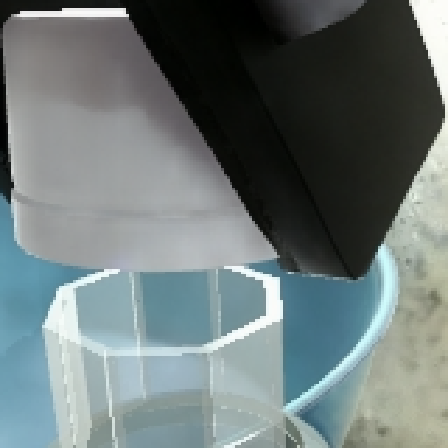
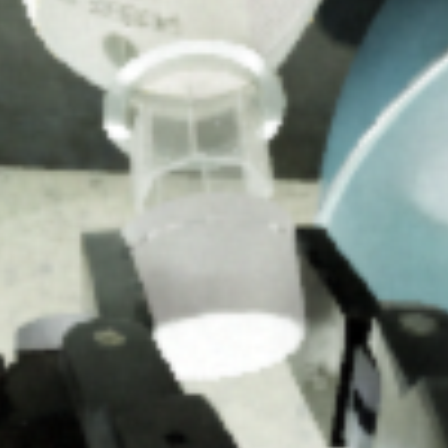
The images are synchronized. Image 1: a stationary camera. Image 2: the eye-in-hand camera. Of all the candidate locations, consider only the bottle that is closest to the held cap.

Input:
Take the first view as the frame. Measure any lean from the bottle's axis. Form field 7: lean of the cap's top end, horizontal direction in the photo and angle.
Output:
Right, 1.8°

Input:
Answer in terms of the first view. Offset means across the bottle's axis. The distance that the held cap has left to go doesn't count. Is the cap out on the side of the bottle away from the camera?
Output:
Yes

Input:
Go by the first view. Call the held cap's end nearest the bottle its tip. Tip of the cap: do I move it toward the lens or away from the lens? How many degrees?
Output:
Away from the lens, 6.3°

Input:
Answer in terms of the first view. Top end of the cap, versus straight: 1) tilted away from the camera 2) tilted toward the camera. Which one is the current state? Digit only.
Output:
1

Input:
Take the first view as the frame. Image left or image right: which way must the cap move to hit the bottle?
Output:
Image left
